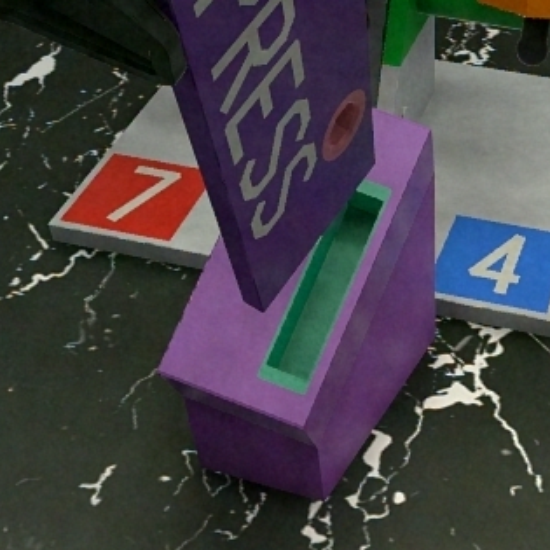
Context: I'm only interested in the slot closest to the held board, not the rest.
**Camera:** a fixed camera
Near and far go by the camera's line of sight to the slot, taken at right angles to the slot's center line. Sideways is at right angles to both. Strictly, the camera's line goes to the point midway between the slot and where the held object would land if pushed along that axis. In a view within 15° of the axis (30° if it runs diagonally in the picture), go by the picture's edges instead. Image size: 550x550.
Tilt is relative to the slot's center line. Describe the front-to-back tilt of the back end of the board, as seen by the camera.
Leaning away from the camera
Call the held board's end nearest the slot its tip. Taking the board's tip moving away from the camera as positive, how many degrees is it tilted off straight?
-7°
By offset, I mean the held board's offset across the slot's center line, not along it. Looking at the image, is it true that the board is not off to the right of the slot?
No
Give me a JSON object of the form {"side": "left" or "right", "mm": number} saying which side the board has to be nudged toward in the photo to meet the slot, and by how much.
{"side": "left", "mm": 1}
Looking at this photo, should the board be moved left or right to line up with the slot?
It should be moved left.
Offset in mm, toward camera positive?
-1 mm
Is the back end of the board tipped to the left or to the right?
right
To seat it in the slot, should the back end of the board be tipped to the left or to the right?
left
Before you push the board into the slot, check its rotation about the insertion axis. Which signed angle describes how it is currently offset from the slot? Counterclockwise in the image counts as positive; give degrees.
-10°
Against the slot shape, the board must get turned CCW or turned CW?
CCW
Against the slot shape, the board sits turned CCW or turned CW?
CW
